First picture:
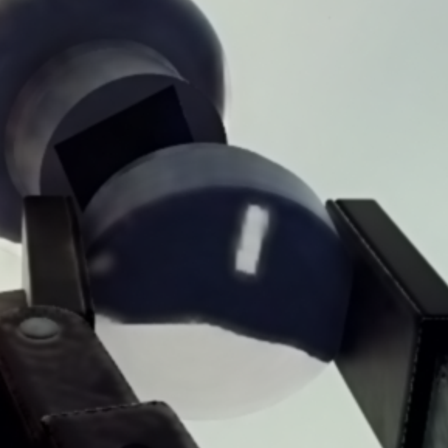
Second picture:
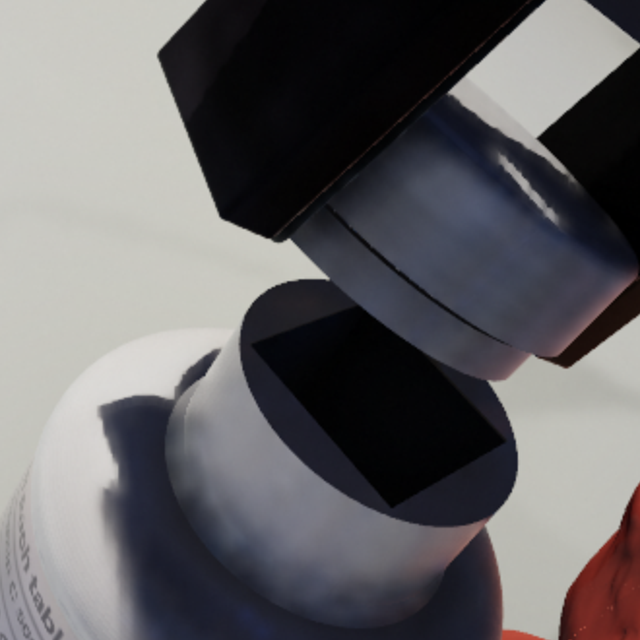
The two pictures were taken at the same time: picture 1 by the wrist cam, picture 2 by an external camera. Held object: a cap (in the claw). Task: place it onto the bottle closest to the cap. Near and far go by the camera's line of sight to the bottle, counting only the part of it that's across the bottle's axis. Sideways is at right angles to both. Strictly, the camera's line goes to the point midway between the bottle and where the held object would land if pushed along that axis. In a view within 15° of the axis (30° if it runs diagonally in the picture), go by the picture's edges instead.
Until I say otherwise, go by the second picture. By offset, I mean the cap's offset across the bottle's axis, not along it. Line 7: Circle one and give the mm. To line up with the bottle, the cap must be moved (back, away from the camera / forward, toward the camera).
Forward, toward the camera, 2.0 mm

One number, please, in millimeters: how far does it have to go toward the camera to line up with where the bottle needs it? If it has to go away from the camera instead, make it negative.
+2.0 mm

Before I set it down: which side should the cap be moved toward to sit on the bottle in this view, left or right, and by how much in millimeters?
Right, 9.3 millimeters

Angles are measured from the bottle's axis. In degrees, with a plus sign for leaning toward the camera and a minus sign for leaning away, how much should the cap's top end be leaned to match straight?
+16°

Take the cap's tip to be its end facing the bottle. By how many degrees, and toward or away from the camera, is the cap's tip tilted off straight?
16 degrees, toward the camera.

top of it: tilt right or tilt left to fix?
left

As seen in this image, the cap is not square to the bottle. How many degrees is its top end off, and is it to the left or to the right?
7 degrees, to the right
